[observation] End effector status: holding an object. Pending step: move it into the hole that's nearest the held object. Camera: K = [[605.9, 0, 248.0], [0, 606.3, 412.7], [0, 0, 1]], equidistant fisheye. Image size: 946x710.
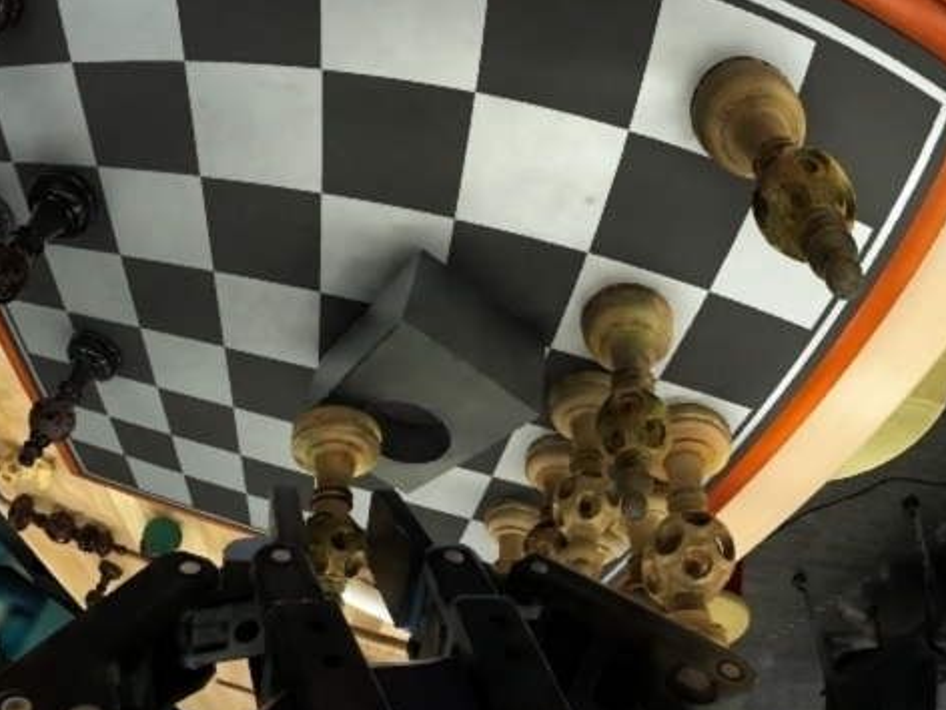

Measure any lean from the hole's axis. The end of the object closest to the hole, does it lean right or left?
It leans left.
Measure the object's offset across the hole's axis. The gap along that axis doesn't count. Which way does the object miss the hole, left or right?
left
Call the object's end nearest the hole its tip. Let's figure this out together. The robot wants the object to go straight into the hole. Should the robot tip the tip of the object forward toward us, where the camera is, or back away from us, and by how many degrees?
Forward toward us, 3.9 degrees.
